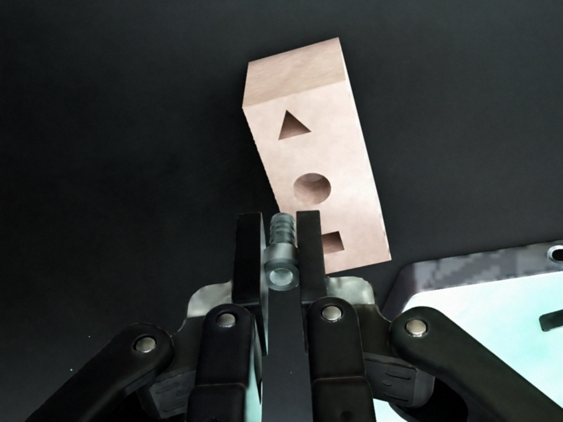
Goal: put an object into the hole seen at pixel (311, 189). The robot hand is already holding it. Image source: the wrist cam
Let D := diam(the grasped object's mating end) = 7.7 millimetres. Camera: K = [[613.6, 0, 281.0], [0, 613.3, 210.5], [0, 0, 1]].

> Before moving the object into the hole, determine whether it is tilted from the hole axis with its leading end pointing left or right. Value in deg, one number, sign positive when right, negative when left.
0
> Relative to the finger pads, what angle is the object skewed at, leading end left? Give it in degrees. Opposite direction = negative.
-2
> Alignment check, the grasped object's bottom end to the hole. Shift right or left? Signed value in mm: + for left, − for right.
-9.7
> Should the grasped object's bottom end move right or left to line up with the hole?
Right
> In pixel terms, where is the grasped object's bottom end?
[282, 222]
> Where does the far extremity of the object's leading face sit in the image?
[283, 231]
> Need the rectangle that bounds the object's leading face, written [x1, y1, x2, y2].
[270, 212, 295, 231]
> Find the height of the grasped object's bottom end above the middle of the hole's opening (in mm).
20.0 mm
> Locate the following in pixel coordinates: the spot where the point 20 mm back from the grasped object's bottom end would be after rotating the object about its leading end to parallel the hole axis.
[281, 263]
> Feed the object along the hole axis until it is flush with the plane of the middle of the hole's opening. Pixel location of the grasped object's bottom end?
[283, 187]
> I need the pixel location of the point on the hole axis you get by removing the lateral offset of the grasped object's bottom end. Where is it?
[313, 224]
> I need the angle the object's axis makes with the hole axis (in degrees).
2°
